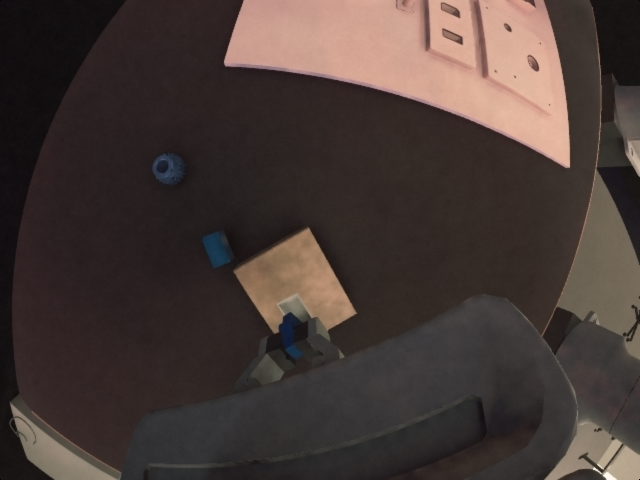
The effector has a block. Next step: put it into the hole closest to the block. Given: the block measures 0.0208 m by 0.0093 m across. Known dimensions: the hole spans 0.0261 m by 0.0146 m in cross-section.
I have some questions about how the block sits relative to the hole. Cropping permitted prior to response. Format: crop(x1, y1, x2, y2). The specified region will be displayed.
crop(240, 270, 340, 370)
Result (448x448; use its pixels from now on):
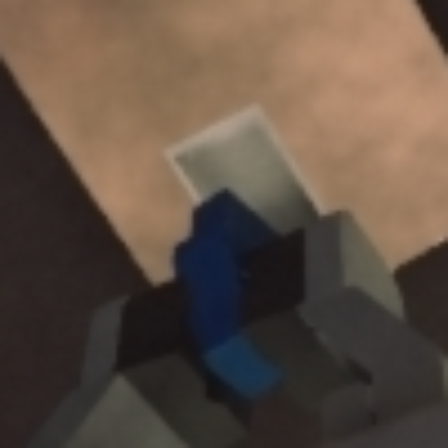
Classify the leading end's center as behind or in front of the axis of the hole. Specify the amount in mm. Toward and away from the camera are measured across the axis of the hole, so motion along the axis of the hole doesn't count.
In front, 2.4 mm
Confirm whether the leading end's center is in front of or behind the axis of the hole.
In front
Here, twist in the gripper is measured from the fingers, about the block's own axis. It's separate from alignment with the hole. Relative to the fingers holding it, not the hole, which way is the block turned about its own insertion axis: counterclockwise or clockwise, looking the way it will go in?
Counterclockwise
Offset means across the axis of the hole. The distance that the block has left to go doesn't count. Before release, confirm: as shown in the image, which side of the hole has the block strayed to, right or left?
Left
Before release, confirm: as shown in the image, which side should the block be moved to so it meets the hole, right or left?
Right
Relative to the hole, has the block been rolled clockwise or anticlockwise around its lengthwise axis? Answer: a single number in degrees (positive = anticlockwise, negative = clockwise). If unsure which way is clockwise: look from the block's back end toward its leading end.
12
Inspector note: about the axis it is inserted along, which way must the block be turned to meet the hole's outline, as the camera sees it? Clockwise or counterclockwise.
clockwise
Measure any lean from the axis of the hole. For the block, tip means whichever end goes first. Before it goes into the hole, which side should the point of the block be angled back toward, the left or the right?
It should be angled back toward the left.
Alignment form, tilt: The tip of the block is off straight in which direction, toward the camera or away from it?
The tip is off straight by 14° toward the camera.
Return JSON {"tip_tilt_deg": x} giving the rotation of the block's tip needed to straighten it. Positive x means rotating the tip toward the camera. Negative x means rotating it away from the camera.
{"tip_tilt_deg": -14}
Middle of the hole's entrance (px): [257, 202]
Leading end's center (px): [252, 235]
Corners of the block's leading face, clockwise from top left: [192, 209], [225, 186], [310, 259], [277, 281]
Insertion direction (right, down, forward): [-0.14, -0.12, 0.98]
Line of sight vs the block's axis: 39 degrees
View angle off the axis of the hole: 23 degrees
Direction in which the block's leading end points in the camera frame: [-0.05, -0.38, 0.93]
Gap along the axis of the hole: 17.4 mm
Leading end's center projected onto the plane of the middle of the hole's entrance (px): [245, 189]
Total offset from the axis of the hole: 2.9 mm
